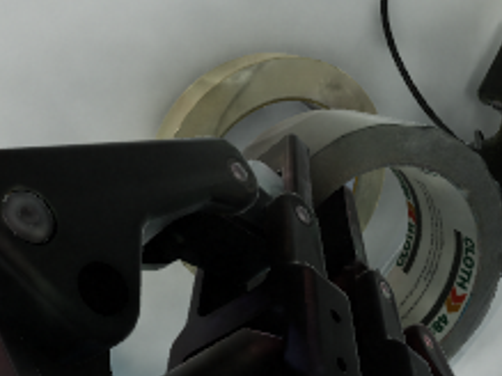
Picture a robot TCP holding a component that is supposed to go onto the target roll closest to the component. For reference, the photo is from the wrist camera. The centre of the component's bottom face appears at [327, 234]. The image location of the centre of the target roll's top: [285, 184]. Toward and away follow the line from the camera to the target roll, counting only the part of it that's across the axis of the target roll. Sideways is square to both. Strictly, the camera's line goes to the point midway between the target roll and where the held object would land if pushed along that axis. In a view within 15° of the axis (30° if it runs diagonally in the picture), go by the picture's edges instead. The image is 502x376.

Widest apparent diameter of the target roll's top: 254 px
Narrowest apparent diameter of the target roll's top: 212 px
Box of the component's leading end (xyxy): [204, 109, 430, 341]
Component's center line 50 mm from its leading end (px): [388, 283]
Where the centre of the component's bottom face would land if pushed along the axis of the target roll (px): [289, 206]
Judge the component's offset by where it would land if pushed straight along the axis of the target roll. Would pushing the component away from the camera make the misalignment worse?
Yes
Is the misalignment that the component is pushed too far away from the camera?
Yes
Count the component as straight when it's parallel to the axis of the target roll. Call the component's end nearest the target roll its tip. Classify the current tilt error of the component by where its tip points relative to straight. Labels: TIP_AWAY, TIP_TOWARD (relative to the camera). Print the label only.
TIP_AWAY
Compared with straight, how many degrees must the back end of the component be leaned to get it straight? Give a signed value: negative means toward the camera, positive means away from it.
+11°
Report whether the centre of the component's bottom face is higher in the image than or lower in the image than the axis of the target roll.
Lower
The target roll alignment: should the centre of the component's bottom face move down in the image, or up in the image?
Up
